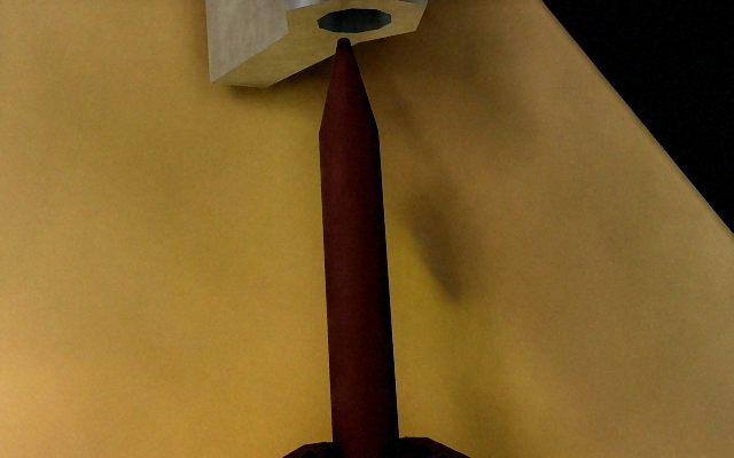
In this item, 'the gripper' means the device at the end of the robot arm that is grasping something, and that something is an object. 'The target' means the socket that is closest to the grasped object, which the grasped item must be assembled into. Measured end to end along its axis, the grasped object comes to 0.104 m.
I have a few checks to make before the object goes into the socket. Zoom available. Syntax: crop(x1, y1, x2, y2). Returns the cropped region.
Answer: crop(200, 0, 470, 270)
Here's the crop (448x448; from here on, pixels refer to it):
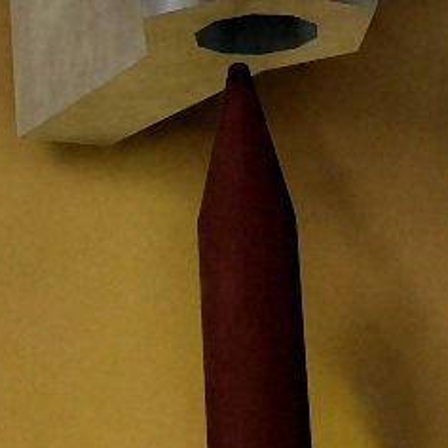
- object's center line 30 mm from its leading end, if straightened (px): [256, 365]
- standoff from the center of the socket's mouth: 1.7 mm
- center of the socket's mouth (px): [256, 35]
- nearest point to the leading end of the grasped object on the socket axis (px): [257, 52]
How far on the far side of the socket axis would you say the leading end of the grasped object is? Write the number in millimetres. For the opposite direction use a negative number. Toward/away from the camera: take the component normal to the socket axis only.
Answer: 4.5
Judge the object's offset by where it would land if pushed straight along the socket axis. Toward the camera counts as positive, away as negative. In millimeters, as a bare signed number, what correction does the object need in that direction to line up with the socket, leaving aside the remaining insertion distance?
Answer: 4.5
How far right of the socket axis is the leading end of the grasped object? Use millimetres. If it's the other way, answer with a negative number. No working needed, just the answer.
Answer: -2.0
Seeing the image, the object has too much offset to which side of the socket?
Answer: The left
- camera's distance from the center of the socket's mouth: 12.2 cm
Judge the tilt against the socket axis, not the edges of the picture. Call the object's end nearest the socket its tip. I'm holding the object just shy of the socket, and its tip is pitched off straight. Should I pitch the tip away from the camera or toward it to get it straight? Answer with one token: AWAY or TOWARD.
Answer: TOWARD
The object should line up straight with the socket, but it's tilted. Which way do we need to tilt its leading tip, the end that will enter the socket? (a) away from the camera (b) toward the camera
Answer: b
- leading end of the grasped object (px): [238, 67]
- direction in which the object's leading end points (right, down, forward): [-0.06, -0.97, 0.25]
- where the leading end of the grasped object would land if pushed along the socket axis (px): [237, 51]
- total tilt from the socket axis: 12°
